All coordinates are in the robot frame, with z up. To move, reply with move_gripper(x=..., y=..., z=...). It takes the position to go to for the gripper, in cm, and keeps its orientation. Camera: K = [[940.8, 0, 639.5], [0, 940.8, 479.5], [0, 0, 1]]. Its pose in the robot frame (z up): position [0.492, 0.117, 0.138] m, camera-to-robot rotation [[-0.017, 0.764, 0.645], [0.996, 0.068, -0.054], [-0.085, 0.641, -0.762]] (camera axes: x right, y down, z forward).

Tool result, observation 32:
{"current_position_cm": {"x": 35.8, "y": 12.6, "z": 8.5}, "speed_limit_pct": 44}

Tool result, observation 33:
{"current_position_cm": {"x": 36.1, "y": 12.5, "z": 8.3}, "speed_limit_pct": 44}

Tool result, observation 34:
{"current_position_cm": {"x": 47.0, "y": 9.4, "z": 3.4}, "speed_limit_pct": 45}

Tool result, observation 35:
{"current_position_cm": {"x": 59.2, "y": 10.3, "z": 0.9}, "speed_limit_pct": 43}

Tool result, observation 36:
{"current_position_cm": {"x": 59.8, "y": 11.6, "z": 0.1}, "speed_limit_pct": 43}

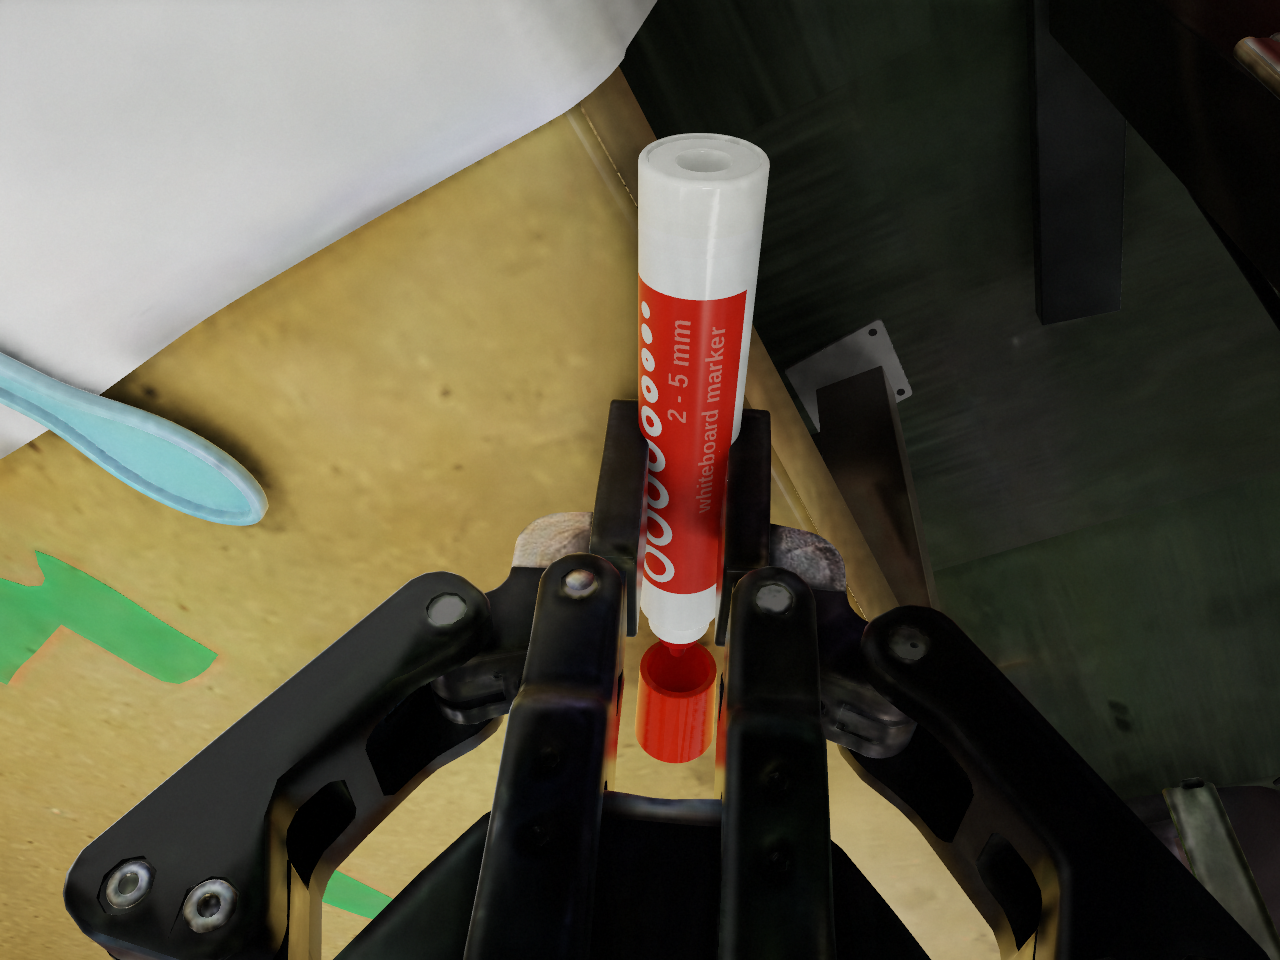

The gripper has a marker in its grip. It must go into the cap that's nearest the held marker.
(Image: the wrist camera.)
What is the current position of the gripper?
{"x": 59.8, "y": 11.6, "z": 0.1}

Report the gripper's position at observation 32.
{"x": 35.8, "y": 12.6, "z": 8.5}
